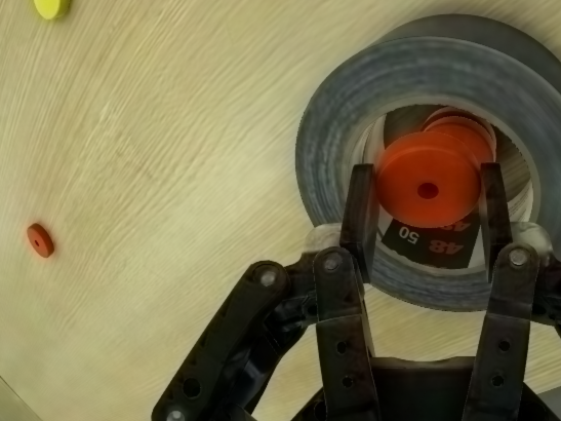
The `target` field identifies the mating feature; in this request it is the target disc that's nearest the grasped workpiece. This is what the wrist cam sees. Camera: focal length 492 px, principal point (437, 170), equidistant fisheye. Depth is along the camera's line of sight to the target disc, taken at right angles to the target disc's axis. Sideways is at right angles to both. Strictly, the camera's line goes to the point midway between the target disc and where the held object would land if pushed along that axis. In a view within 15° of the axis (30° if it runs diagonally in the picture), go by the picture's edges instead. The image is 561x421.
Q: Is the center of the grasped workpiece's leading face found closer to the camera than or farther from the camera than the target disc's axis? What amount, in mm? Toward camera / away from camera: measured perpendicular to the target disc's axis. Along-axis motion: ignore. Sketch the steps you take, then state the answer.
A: Leading end at (428, 173), target disc at (452, 161)
Gap along the axis ≈ 40.1 mm
Pushed straight on, it lands at (450, 131)
Its miss has a component of 26.5 px closer to the camera
Scale that way ≈ 2.03 px/mm
Offset = 26.5 / 2.03 = 13.1 mm
Answer: Closer, 13.1 mm
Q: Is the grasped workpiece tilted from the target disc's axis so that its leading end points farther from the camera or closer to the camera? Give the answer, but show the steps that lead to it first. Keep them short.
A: Leading end at (428, 173)
10 mm back along its center line: (428, 190)
If it were straight, that would be at (421, 186)
The difference has a component of 1.6 px farther from the camera
At about 2.45 px/mm, that's 1.6 / 2.45 = 0.7 mm
Its tail end leans asin(0.7 / 10) = 4° that way, so its leading end points closer to the camera
Answer: Closer
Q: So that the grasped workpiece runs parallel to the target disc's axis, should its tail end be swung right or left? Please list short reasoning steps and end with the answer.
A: Leading end at (428, 173)
10 mm back along its center line: (428, 190)
If it were straight, that would be at (421, 186)
The difference has a component of 8.1 px right
At about 2.9 px/mm, that's 8.1 / 2.9 = 2.8 mm
Its tail end leans asin(2.8 / 10) = 16° that way, so its leading end points left
Answer: Left
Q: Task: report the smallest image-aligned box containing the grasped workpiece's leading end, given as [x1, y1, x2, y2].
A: [377, 130, 479, 211]
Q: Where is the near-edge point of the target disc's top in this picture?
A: (469, 128)
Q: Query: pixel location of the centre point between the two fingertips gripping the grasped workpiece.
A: (428, 179)
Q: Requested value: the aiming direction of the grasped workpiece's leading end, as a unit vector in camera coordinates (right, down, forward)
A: [-0.01, -0.60, 0.80]
